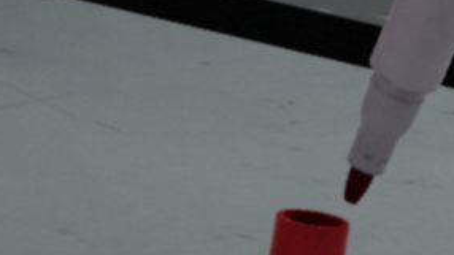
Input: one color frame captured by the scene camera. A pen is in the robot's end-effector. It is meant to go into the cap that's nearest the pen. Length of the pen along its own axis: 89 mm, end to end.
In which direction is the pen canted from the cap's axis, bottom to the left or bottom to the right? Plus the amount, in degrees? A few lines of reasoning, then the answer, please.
Bottom at [349, 201]
20 mm back along its center line: [409, 62]
If it were straight, that would be at [375, 44]
The difference has a component of 35.7 px to the right
At about 8.21 px/mm, that's 35.7 / 8.21 = 4.3 mm
Its top leans asin(4.3 / 20) = 12° that way, so its bottom points to the left
Answer: Left, 12 degrees
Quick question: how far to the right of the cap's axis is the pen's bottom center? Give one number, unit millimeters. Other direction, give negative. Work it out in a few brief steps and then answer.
Bottom at [349, 201], cap at [313, 218]
Gap along the axis ≈ 2.4 mm
Pushed straight in, it lands at [346, 220]
Its miss has a component of 33.5 px to the right
Scale that way ≈ 8.09 px/mm
Offset = 33.5 / 8.09 = 4.1 mm
Answer: 4.1
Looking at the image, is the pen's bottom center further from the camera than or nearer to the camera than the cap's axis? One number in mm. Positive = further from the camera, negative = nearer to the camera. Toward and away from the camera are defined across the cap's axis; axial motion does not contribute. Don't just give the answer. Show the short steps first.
Bottom at [349, 201], cap at [313, 218]
Gap along the axis ≈ 2.4 mm
Pushed straight in, it lands at [346, 220]
Its miss has a component of 3.3 px further from the camera
Scale that way ≈ 1.78 px/mm
Offset = 3.3 / 1.78 = 1.9 mm
Answer: 1.9
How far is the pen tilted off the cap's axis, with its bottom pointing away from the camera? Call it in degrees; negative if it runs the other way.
11
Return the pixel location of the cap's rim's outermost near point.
[311, 225]
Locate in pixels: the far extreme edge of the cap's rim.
[314, 211]
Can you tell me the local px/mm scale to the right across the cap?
8.1
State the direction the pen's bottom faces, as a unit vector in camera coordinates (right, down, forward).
[-0.36, 0.84, 0.41]
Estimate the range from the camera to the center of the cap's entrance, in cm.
40.2 cm
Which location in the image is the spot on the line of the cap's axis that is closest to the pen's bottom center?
[316, 199]
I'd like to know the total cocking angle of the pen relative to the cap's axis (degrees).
17 degrees
